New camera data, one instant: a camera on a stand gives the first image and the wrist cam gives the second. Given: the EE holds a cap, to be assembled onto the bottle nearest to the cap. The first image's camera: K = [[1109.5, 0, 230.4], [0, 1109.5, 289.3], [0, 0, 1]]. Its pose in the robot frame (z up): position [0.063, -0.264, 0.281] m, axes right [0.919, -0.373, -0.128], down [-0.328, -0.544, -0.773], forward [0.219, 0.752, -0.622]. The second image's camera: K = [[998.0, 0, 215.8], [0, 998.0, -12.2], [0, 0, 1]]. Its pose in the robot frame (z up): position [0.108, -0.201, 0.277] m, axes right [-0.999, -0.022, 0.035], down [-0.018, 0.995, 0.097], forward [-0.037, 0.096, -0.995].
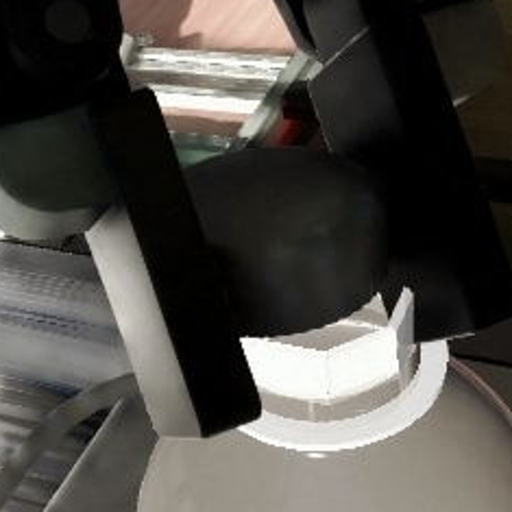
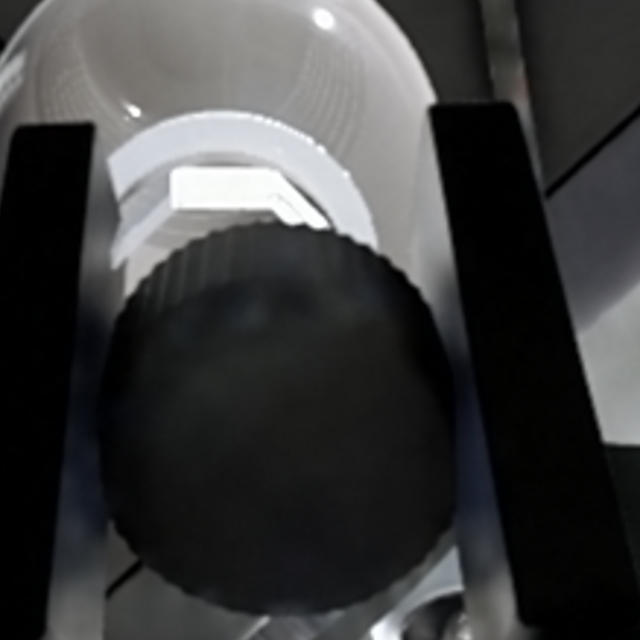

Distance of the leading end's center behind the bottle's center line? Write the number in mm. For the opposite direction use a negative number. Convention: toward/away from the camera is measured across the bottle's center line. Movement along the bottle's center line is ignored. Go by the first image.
2.5

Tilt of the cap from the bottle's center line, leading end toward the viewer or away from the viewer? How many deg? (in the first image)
7° toward

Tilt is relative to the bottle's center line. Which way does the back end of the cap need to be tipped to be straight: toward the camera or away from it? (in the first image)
The back end needs to be tipped toward the camera.

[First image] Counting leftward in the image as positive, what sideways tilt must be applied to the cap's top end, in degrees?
2°

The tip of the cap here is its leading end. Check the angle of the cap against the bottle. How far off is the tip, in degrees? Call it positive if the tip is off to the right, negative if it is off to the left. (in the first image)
-2°

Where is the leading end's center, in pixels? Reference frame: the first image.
(270, 273)

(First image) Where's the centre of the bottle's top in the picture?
(318, 292)

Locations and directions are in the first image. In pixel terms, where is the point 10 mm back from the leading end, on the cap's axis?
(263, 203)

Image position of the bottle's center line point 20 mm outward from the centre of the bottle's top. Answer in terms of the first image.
(304, 157)

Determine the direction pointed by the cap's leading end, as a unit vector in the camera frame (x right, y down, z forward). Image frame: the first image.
[0.10, 0.85, 0.52]

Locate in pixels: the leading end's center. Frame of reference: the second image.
(276, 377)

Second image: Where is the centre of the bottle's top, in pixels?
(223, 319)

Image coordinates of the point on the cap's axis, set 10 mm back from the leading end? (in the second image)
(279, 453)

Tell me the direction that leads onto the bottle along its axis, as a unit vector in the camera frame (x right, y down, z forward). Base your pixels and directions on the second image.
[-0.04, -0.10, 0.99]

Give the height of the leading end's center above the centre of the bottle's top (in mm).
2.0

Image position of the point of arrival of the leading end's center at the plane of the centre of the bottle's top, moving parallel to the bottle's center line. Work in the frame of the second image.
(274, 366)

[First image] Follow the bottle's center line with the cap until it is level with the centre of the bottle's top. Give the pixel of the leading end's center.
(271, 285)
